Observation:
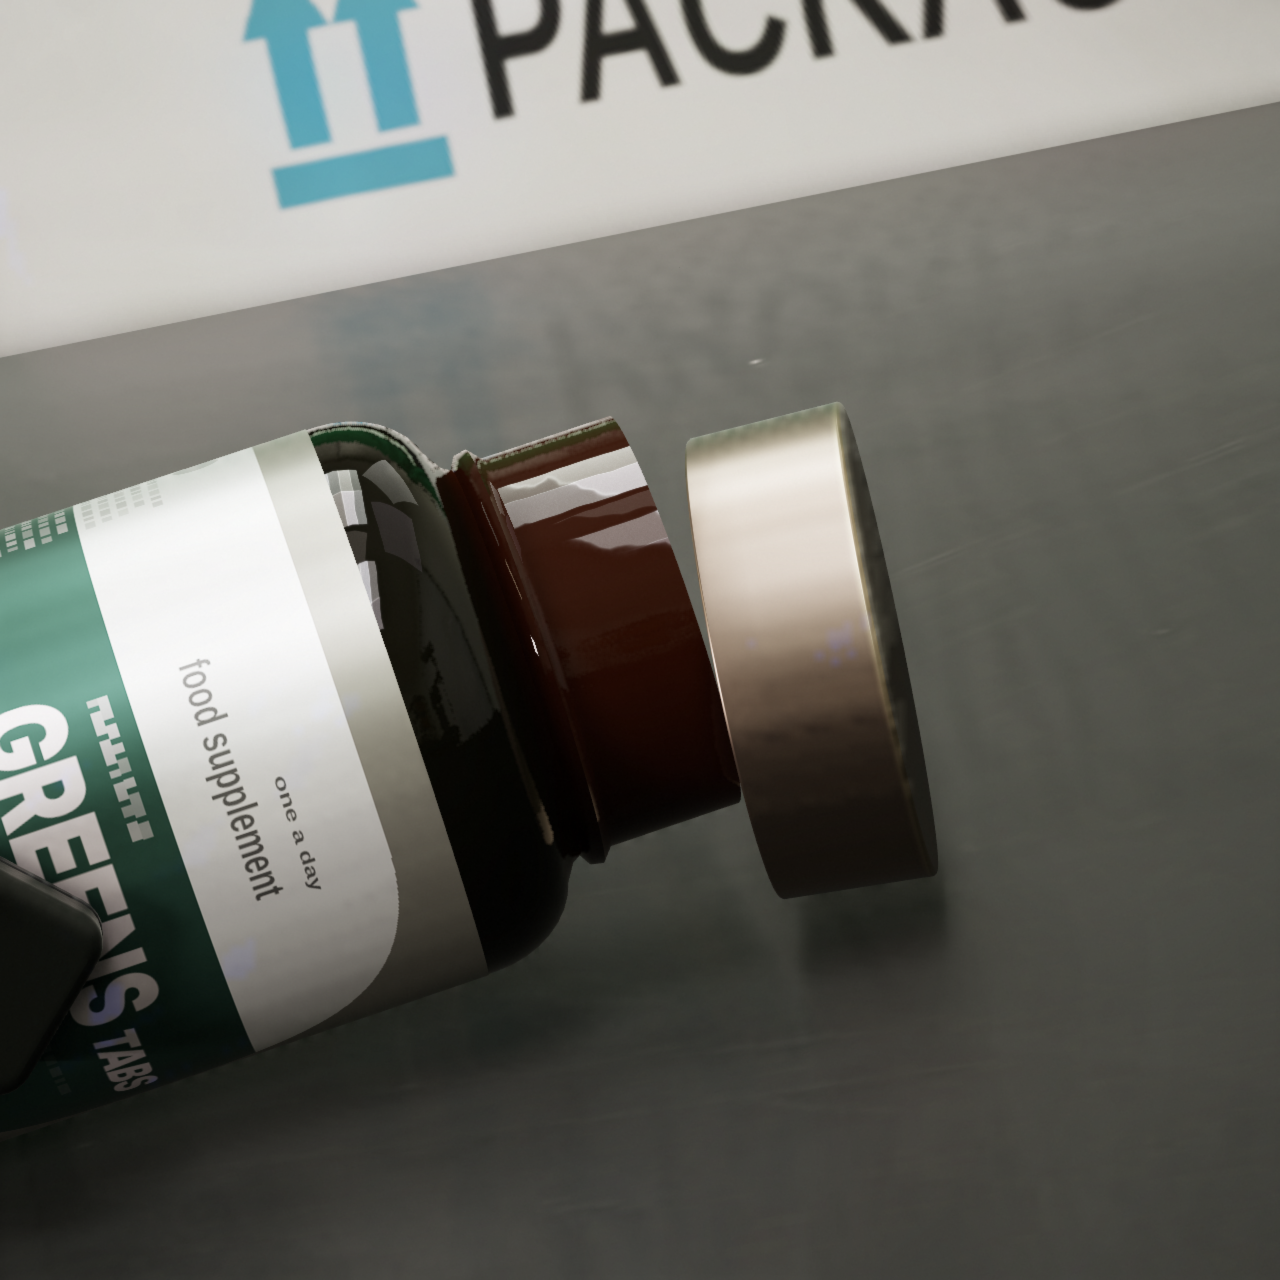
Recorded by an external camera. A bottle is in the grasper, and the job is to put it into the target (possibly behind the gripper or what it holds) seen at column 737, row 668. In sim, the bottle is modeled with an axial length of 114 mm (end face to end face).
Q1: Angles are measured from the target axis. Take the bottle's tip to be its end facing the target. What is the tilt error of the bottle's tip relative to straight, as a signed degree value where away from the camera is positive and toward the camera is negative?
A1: +11°
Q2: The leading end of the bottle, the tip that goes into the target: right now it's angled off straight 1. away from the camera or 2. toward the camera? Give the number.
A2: 1
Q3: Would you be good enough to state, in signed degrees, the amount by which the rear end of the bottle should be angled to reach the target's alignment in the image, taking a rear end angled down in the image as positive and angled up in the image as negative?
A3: -7°
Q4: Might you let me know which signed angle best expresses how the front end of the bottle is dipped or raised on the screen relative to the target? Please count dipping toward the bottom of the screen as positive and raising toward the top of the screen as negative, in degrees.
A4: -7°
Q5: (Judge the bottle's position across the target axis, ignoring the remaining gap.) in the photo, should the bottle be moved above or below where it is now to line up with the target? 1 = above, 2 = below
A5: 2
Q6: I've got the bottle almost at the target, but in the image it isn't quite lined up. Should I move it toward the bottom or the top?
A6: bottom
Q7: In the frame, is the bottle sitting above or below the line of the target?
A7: Above
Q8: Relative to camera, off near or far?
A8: Near
